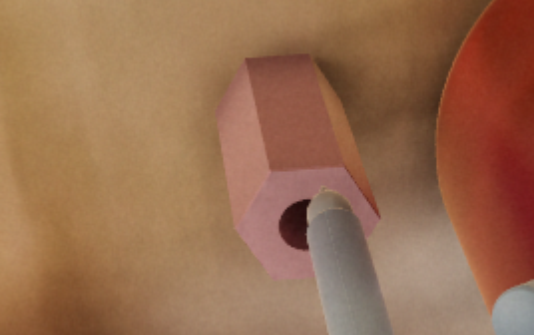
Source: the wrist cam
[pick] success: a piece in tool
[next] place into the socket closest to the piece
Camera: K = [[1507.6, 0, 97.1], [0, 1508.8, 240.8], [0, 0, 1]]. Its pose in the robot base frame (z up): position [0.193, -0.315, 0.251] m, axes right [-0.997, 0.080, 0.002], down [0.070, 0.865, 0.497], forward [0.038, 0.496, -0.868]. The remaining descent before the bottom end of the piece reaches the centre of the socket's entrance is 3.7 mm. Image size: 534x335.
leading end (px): (322, 187)
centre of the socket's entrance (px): (308, 224)
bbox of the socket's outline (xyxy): [278, 199, 337, 250]
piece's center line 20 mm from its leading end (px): (340, 253)
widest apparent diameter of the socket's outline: 59 px
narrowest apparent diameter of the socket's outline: 51 px
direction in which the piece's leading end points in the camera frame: [0.01, -0.50, 0.87]
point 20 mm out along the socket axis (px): (325, 292)
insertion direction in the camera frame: [0.00, -0.50, 0.87]
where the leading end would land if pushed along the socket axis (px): (319, 175)
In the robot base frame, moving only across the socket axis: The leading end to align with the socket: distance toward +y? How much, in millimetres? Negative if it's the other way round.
9
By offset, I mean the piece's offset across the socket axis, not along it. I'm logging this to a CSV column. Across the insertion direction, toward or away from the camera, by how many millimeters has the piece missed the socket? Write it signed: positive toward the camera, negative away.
8
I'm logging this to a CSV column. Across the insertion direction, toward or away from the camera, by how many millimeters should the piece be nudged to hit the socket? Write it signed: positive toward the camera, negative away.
-8
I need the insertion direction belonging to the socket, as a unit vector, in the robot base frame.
[0.00, 0.00, -1.00]
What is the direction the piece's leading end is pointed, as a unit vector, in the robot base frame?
[-0.01, 0.00, -1.00]
